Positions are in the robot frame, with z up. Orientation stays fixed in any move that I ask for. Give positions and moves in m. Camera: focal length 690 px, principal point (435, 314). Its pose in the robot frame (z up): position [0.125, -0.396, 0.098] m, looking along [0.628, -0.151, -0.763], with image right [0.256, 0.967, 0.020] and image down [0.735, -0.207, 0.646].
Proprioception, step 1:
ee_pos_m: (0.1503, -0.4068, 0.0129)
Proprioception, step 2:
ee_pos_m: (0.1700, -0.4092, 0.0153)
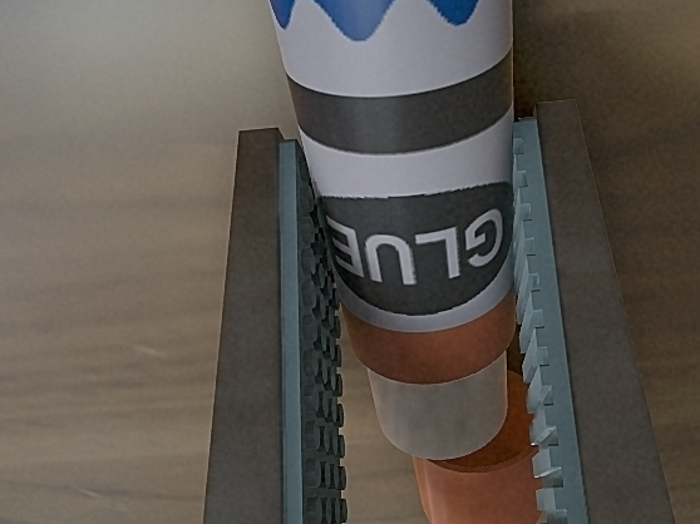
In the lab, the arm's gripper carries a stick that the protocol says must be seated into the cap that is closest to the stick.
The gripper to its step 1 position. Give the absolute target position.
(0.1503, -0.4068, 0.0129)
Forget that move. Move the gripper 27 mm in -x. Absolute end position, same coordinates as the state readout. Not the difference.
(0.1430, -0.4092, 0.0153)
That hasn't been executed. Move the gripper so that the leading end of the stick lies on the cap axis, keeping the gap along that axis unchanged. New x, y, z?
(0.1709, -0.4035, 0.0127)
